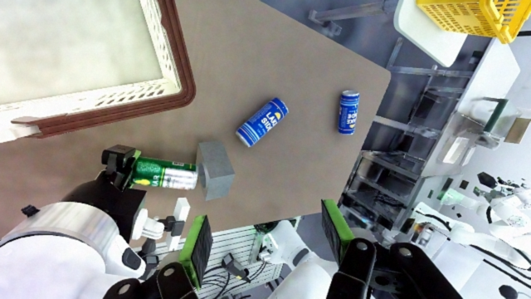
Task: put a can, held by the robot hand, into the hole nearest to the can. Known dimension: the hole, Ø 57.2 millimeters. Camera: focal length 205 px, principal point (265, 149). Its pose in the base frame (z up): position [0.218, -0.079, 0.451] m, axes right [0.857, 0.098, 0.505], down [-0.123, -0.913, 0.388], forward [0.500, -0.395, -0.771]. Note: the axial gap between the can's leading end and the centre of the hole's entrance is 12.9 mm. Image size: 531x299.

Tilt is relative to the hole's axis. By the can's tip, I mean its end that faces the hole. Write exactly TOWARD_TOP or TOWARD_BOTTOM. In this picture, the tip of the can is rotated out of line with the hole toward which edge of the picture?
TOWARD_BOTTOM

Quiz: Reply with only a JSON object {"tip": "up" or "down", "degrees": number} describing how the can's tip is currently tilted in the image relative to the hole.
{"tip": "down", "degrees": 18.4}

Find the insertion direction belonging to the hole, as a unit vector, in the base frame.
[1.00, 0.00, 0.00]

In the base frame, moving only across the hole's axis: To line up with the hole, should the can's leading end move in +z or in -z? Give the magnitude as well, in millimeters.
Unclear from this view: probably between 10 mm -z and 6 mm +z. I'd look again from closer, or from another side.

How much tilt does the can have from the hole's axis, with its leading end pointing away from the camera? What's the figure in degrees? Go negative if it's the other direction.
-3.1
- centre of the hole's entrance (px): (202, 175)
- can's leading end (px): (195, 177)
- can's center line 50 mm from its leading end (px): (170, 174)
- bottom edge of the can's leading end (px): (193, 188)
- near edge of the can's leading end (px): (197, 176)
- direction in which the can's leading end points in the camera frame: [0.89, 0.18, 0.41]
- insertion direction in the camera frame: [0.86, -0.12, 0.50]
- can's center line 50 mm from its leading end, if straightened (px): (170, 182)
